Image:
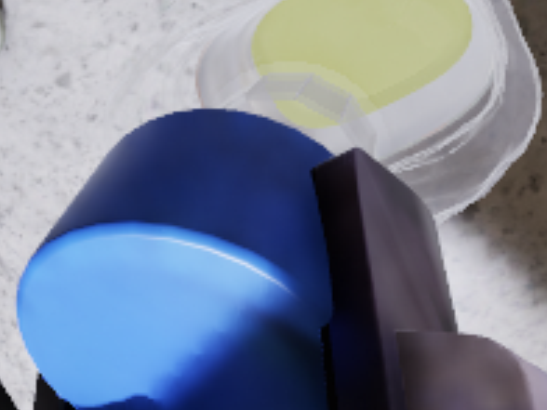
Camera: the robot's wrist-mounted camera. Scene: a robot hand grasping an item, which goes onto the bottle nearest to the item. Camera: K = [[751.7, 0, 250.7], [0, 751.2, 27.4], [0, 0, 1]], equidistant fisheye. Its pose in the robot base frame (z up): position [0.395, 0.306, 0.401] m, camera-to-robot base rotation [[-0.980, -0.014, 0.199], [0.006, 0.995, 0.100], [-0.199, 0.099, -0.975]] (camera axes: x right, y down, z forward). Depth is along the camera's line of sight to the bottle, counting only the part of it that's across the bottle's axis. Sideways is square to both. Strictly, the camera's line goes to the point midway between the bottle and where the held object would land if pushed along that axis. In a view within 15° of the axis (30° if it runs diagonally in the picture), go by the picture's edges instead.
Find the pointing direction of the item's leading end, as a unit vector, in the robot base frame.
[-0.03, -0.29, -0.96]
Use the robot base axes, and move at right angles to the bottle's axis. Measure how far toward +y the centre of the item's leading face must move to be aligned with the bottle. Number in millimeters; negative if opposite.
+3.3
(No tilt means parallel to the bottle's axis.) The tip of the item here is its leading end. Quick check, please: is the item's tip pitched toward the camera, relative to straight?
Yes
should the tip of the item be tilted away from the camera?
yes
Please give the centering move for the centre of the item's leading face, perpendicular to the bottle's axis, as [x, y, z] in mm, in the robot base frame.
[-0.6, 3.3, 0.0]
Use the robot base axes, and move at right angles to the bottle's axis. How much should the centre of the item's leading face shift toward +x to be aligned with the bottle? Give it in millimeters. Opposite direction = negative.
-0.6
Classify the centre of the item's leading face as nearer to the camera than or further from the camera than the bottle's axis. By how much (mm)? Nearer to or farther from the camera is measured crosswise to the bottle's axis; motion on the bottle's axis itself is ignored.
2.6 mm nearer
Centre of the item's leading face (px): [233, 234]
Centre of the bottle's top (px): [275, 188]
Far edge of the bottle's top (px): [229, 265]
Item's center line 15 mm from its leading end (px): [204, 305]
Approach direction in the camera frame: [0.20, -0.10, 0.97]
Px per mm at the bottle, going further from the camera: 5.1
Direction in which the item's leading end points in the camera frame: [0.22, -0.38, 0.90]
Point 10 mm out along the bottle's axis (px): [265, 206]
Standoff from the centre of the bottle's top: 31.7 mm
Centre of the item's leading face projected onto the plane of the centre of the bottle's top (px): [272, 171]
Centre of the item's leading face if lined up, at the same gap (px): [237, 255]
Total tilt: 16.8°
